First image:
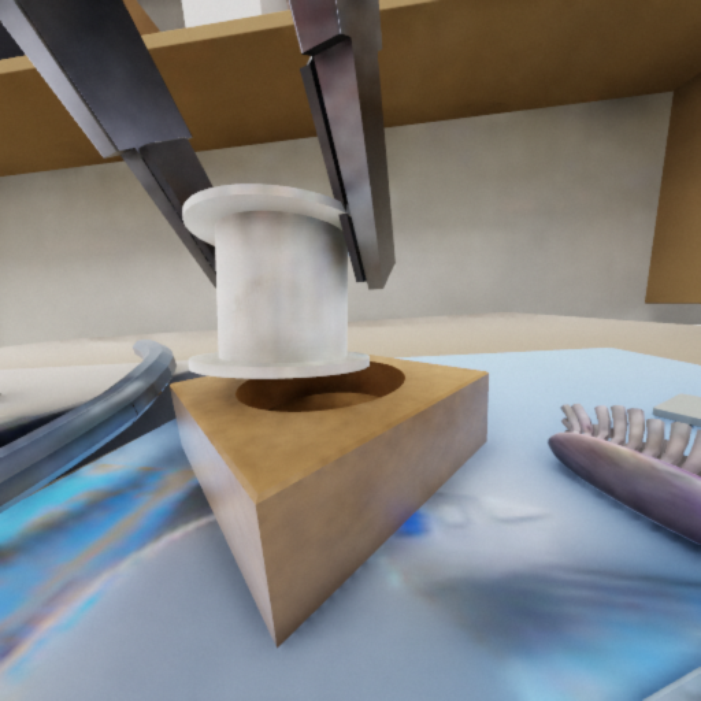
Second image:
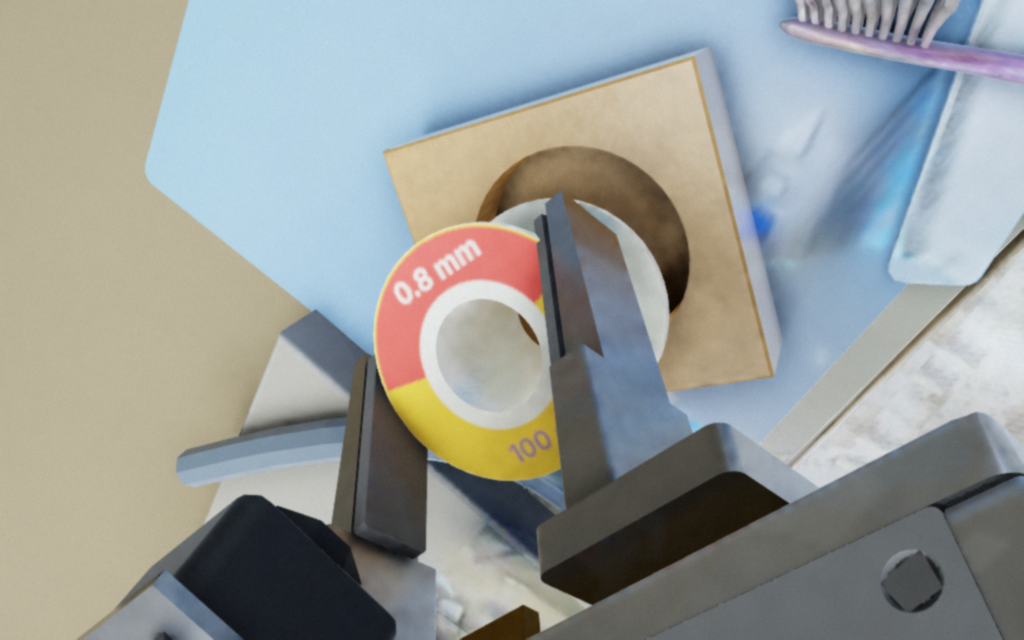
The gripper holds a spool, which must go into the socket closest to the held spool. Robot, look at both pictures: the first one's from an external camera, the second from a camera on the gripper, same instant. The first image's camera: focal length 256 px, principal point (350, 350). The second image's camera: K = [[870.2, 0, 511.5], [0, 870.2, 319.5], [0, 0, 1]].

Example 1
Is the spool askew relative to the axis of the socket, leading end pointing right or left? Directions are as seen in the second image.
right
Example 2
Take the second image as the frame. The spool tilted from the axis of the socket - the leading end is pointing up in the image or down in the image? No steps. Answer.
down
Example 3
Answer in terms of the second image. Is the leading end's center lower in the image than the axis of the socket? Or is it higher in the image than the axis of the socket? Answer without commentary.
lower
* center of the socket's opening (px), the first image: (322, 378)
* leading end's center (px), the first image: (286, 362)
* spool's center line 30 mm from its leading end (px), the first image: (285, 260)
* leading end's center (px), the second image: (559, 308)
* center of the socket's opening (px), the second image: (576, 258)
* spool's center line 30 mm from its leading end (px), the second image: (505, 344)
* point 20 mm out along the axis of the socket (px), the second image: (549, 286)
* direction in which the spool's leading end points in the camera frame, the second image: [0.40, -0.24, 0.88]
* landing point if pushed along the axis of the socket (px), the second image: (568, 299)
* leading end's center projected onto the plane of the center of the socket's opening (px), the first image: (288, 382)
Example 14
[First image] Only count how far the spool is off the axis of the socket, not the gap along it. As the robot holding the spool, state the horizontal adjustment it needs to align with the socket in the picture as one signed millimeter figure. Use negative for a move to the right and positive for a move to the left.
-10.5 mm
